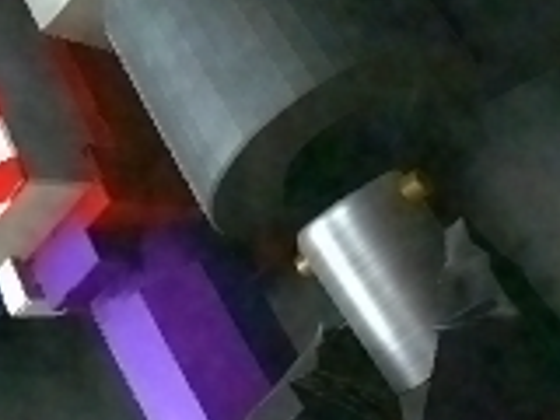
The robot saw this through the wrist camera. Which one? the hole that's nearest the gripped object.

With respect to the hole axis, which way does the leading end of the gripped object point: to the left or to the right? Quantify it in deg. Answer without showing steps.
0°
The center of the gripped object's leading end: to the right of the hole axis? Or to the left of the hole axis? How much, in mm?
5 mm left
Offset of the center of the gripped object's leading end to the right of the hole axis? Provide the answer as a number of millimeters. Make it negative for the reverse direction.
-5
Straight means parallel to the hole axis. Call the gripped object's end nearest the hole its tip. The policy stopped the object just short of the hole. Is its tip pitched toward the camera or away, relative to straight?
Its tip is pitched toward the camera.
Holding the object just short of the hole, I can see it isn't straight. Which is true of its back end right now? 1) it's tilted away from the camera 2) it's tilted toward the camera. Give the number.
1
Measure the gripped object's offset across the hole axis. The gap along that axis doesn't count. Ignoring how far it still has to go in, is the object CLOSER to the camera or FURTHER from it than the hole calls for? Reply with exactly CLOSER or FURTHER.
FURTHER
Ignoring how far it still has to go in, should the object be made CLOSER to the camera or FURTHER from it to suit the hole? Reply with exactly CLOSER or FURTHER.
CLOSER
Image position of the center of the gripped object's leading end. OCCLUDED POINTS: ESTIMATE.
(347, 203)
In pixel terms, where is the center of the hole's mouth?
(348, 149)
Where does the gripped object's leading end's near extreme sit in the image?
(342, 198)
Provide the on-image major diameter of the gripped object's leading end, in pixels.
127
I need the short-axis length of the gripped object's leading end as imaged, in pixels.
13
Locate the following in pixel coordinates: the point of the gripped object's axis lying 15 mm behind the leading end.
(402, 286)
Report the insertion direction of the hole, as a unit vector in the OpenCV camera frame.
[-0.52, -0.75, 0.41]
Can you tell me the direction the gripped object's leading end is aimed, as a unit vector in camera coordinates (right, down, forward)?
[-0.55, -0.82, 0.16]
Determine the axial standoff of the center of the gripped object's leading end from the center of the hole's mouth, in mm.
6
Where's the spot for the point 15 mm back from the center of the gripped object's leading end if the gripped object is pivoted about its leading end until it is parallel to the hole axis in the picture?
(400, 284)
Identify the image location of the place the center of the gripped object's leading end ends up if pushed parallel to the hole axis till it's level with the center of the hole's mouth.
(326, 170)
